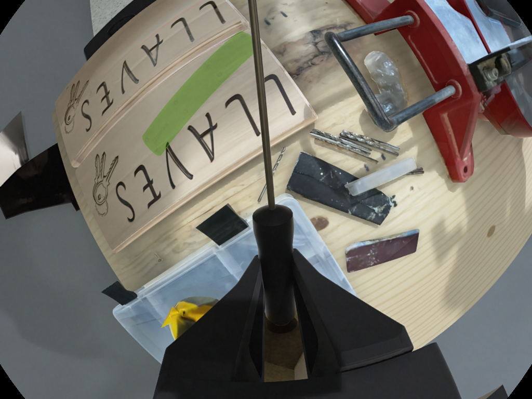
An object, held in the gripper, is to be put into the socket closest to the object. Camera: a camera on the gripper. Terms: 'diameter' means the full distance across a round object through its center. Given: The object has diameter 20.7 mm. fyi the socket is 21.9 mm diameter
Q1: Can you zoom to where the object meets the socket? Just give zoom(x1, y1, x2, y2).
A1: zoom(200, 210, 360, 370)
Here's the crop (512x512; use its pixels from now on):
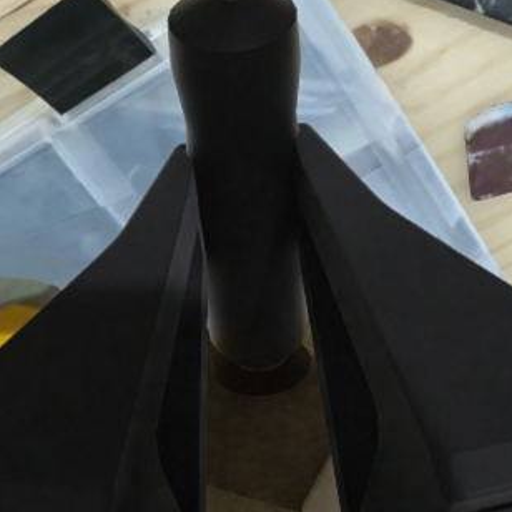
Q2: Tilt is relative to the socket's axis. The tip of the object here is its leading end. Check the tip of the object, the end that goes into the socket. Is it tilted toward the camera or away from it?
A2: Away from it
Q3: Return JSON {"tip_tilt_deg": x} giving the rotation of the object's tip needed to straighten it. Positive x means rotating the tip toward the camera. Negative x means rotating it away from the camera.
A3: {"tip_tilt_deg": 19}
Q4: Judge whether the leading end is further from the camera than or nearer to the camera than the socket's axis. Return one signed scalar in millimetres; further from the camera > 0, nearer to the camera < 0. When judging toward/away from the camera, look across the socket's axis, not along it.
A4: 2
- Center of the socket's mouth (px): [261, 362]
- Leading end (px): [259, 344]
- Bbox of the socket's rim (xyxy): [211, 332, 311, 396]
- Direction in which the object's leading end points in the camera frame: [0.09, 0.88, 0.47]
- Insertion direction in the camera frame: [0.09, 0.98, 0.15]
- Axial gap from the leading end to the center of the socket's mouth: 4 mm
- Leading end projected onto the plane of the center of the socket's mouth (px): [260, 358]
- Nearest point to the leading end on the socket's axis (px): [260, 349]
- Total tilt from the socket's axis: 19°
